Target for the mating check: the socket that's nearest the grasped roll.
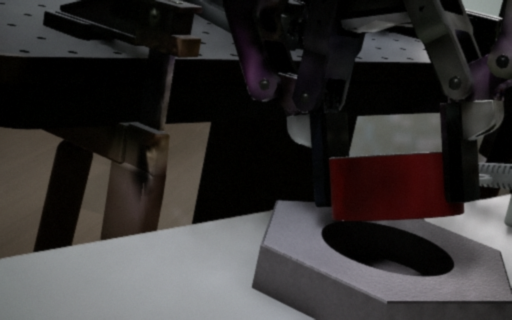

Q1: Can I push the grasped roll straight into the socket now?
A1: No. Tilt the grasped roll's top 17° to the right and 14° toward the viewer, pivoting on its leading end. Shift the grasped roll 1.0 mm to the left. Then slide it straight in.

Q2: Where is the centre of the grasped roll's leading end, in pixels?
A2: [398, 216]

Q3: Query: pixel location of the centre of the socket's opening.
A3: [387, 247]

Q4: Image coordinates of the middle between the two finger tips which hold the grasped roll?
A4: [397, 210]

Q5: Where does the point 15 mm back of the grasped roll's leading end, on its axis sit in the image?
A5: [395, 178]

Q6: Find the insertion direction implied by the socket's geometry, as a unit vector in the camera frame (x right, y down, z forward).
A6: [-0.19, 0.94, 0.28]

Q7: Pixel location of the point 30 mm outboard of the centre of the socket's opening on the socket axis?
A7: [405, 176]

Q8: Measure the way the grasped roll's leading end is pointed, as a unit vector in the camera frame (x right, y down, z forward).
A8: [0.06, 1.00, -0.01]

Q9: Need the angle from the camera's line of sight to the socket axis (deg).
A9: 71

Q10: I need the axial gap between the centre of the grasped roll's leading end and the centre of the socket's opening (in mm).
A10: 13.4
